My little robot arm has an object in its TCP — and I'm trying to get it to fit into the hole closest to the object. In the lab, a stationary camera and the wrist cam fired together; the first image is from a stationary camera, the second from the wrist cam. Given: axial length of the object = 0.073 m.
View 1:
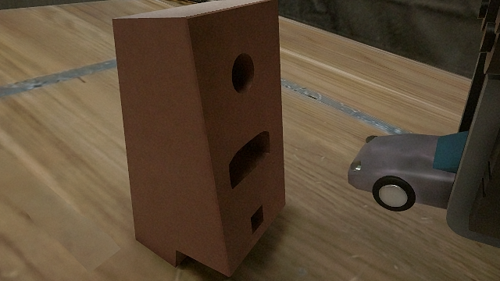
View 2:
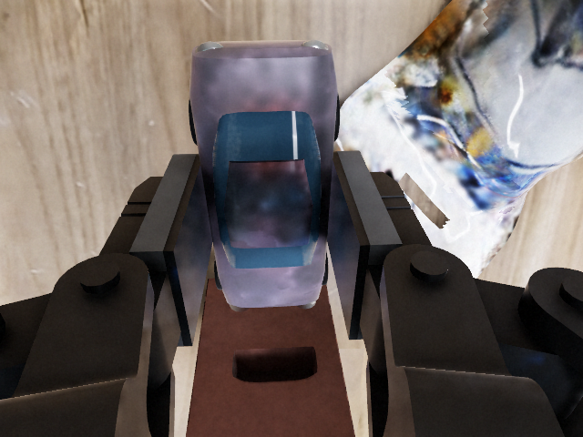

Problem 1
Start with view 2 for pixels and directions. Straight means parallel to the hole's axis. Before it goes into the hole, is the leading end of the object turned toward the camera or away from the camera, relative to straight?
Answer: away
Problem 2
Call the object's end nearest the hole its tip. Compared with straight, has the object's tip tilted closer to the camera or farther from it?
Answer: Farther from the camera.
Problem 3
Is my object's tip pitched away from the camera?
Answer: Yes.
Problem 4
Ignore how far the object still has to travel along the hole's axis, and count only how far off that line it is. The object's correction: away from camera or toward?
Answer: Away from the camera.
